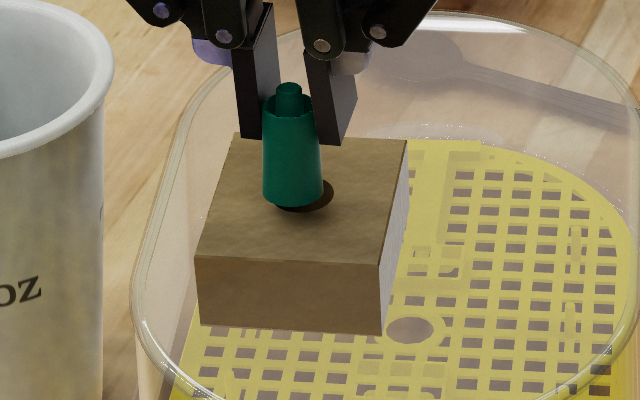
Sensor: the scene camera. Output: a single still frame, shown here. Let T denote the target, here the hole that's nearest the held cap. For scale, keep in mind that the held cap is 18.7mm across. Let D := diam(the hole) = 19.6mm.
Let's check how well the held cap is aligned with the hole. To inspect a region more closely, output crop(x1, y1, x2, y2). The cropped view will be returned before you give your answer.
crop(220, 70, 450, 300)
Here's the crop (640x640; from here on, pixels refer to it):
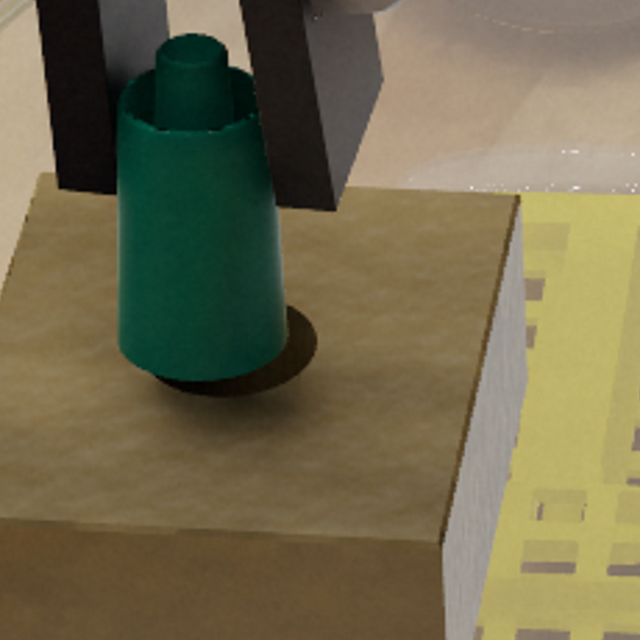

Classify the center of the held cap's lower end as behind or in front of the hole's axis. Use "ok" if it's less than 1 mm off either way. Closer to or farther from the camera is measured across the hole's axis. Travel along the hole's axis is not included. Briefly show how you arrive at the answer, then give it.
Bottom at [202, 337], hole at [228, 344]
Gap along the axis ≈ 6.9 mm
Pushed straight in, it lands at [206, 388]
Its miss has a component of 41.6 px toward the viewer
Scale that way ≈ 5.28 px/mm
Offset = 41.6 / 5.28 = 7.9 mm
Answer: In front

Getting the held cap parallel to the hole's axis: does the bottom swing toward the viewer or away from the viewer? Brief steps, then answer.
If it were straight, the held cap would be seen about 54° from end-on
It's seen about 59° from end-on
Its upper end leans 59 - 54 = 5° away from the viewer, so its bottom points toward the viewer
Answer: Away

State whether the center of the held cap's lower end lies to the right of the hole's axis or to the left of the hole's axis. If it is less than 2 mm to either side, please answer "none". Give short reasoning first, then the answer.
Bottom at [202, 337], hole at [228, 344]
Gap along the axis ≈ 6.9 mm
Pushed straight in, it lands at [206, 388]
Its miss has a component of 25.6 px to the left
Scale that way ≈ 9.03 px/mm
Offset = 25.6 / 9.03 = 2.8 mm
Answer: Left

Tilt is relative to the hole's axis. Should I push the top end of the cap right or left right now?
Left

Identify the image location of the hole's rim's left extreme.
[140, 350]

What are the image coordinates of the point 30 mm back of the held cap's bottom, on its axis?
[193, 98]

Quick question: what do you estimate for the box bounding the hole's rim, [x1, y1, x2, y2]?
[140, 294, 317, 396]

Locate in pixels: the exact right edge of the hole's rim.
[317, 338]

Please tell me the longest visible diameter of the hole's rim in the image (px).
176 px

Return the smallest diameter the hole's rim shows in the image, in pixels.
102 px

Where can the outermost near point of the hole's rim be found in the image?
[232, 396]

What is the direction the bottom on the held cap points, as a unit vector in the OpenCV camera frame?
[0.03, 0.85, 0.52]

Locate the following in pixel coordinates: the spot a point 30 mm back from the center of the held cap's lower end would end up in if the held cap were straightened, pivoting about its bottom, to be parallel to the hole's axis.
[186, 109]

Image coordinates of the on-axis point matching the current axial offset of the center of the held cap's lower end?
[225, 294]
